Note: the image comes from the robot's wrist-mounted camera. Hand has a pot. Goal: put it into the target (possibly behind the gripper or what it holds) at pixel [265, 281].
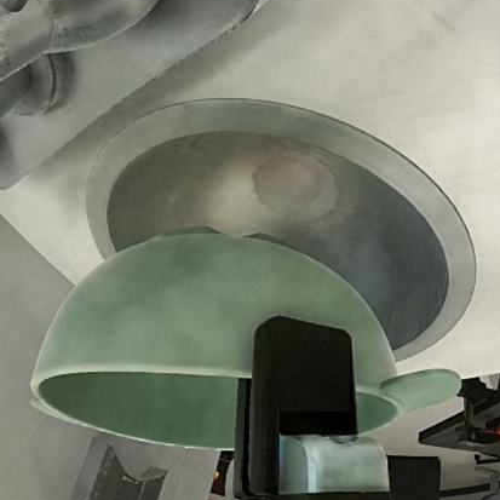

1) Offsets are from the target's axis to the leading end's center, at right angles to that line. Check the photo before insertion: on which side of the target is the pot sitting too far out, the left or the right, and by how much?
The left, 15.6 mm
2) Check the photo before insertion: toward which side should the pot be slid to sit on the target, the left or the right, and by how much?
The right, 15.6 mm
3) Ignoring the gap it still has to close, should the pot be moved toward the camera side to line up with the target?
No
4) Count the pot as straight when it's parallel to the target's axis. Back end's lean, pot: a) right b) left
a
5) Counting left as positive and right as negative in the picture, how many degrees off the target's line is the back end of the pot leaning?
-14°
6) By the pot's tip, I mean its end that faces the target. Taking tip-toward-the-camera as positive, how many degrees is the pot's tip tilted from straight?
3 degrees
